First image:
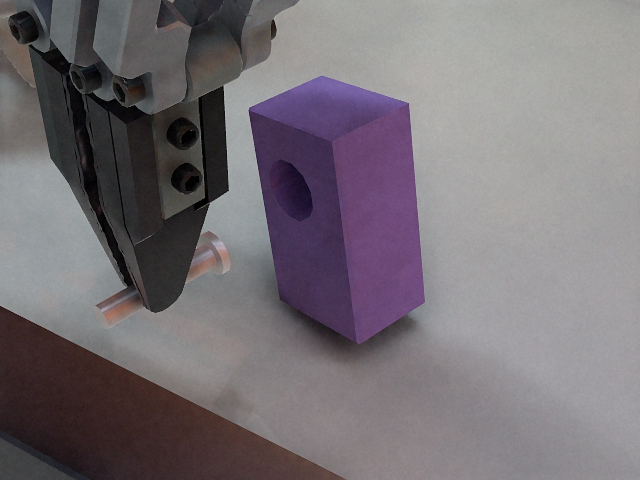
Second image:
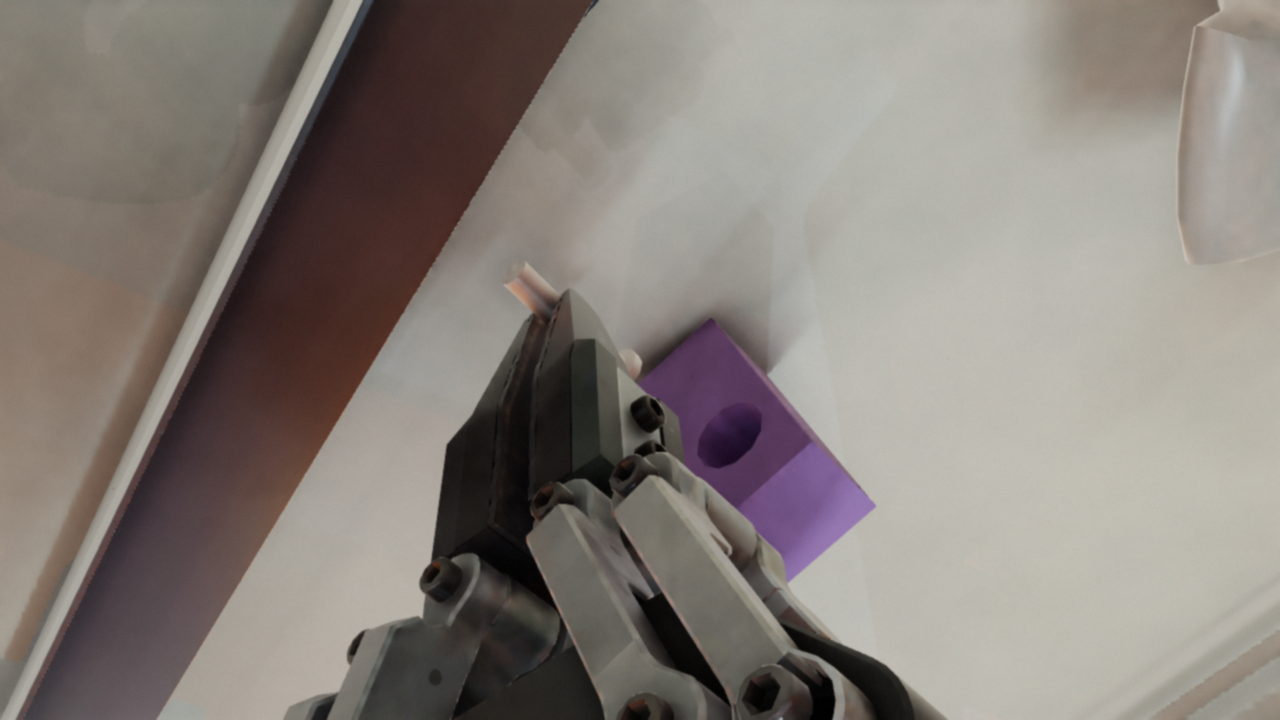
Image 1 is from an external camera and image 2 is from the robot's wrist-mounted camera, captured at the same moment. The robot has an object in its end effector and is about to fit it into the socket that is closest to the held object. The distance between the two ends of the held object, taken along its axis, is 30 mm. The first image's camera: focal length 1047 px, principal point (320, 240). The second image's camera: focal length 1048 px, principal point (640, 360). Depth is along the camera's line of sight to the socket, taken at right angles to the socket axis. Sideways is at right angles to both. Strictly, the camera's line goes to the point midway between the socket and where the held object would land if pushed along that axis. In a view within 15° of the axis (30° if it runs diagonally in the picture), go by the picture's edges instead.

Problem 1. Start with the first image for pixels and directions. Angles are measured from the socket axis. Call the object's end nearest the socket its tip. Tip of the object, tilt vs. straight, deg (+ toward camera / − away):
2.1°

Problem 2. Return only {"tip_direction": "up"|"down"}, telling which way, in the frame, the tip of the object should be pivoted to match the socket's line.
{"tip_direction": "down"}

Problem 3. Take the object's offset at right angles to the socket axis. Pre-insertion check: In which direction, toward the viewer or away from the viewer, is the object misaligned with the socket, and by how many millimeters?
Toward the viewer, 4.5 mm

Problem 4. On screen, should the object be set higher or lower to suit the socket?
higher

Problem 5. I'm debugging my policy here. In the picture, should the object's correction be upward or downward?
Upward

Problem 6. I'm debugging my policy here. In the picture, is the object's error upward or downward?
Downward
